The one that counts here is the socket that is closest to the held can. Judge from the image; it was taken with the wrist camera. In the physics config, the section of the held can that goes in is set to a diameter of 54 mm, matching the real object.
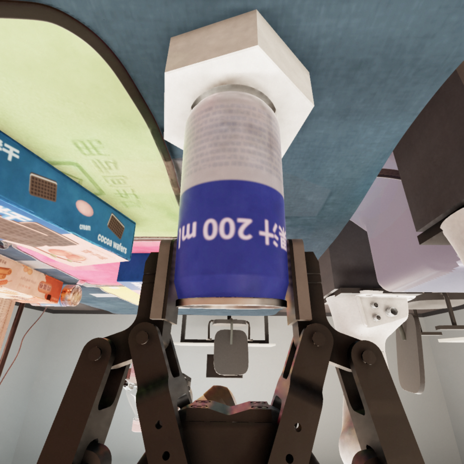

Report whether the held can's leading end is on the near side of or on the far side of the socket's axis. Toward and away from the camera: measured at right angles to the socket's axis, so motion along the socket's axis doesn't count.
Near side
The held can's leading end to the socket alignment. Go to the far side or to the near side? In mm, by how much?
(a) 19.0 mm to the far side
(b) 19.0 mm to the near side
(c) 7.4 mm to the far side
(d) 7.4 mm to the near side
c
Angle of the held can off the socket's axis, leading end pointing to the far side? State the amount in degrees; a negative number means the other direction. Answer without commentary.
-7
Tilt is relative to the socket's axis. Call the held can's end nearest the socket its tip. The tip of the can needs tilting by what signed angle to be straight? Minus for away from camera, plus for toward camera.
-7°
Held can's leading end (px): [232, 122]
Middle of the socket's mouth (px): [233, 124]
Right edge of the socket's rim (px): [277, 125]
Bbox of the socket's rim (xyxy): [188, 84, 277, 154]
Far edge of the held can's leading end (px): [232, 146]
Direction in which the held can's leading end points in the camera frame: [0.01, -0.95, 0.30]
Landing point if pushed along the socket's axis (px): [232, 114]
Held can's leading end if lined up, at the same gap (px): [233, 131]
